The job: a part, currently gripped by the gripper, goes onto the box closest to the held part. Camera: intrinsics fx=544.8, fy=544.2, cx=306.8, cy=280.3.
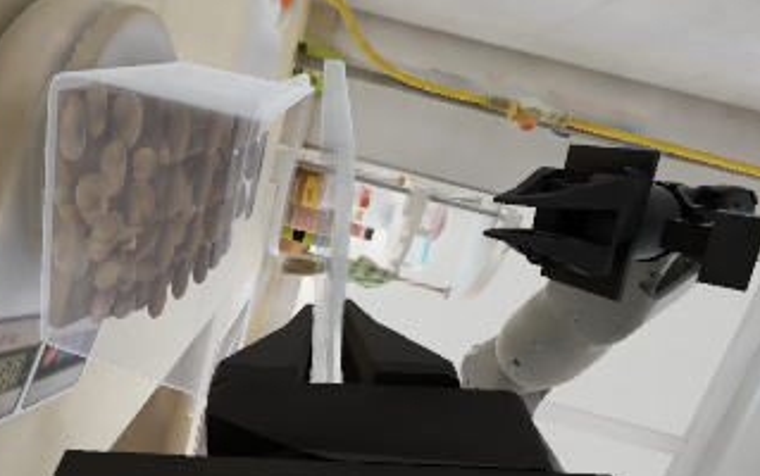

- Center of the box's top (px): (270, 221)
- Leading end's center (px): (317, 227)
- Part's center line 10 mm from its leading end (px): (338, 228)
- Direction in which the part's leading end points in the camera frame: [-1.00, -0.04, 0.02]
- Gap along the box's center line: 23.9 mm
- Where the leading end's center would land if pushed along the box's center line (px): (269, 214)
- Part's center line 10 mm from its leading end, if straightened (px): (338, 232)
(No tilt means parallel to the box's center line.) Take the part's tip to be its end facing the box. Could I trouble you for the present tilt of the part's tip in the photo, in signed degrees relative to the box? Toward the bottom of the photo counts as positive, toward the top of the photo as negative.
+13°
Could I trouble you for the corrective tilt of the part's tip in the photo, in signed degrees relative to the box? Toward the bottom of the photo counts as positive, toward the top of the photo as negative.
-13°
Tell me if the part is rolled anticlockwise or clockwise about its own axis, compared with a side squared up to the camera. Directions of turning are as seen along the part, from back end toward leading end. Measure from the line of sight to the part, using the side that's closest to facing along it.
Anticlockwise
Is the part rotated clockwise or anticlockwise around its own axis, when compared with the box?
Anticlockwise
